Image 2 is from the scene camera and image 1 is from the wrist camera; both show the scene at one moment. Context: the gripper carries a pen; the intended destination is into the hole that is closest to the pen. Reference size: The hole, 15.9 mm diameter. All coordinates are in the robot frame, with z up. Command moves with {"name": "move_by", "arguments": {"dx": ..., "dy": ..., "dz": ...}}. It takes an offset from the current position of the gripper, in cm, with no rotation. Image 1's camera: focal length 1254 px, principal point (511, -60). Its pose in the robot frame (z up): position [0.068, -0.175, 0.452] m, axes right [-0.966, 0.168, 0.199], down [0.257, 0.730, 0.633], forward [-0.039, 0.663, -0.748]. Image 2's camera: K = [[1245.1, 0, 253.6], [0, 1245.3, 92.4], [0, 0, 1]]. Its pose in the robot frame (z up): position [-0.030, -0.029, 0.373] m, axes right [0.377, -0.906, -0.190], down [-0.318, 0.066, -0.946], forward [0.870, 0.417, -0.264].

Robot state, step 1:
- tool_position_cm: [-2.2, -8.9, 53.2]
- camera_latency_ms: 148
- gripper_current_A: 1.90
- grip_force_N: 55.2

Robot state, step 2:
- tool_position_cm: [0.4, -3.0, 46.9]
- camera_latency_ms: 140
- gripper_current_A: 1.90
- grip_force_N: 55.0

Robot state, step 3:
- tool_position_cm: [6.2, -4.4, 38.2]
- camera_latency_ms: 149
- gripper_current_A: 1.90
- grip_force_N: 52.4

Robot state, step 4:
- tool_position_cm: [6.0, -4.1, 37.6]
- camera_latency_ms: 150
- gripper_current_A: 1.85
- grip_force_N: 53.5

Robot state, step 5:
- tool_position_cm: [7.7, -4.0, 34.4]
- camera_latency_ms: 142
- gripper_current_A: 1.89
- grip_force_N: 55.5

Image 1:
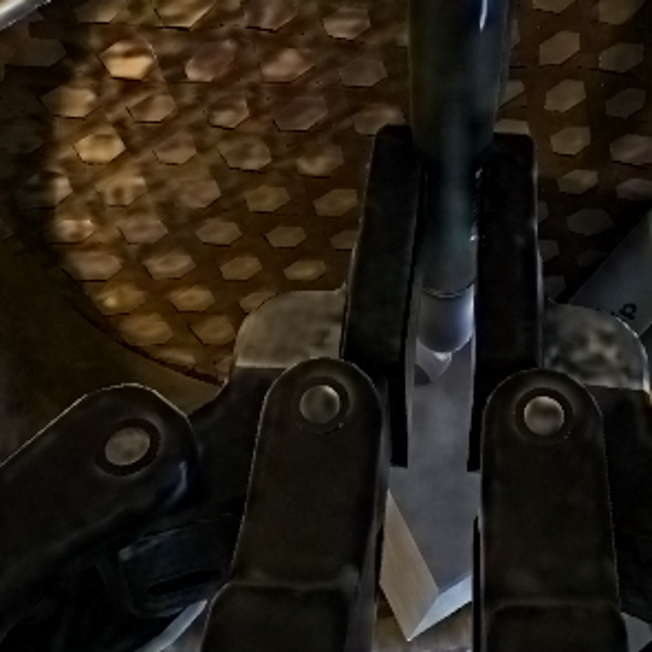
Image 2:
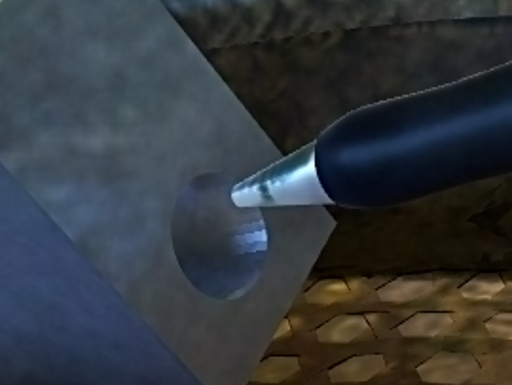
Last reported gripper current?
1.89 A
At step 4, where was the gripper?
[6.0, -4.1, 37.6]
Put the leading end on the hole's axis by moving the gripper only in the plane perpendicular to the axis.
{"name": "move_by", "arguments": {"dx": 0.3, "dy": -0.2, "dz": -0.5}}
